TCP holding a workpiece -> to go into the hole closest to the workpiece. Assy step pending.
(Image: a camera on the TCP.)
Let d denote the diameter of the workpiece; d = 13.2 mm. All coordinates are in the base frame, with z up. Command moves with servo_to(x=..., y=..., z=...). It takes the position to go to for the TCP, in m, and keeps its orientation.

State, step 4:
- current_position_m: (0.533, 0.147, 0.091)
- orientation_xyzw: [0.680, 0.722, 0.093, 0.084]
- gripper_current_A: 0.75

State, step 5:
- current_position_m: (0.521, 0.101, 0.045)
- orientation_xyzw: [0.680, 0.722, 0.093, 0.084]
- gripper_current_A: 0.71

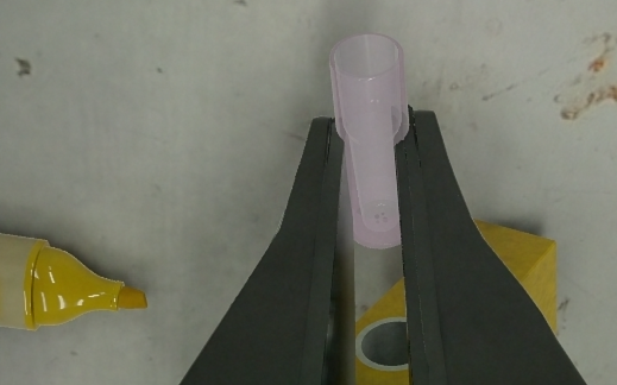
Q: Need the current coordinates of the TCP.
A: (0.521, 0.101, 0.045)
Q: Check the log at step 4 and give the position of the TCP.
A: (0.533, 0.147, 0.091)
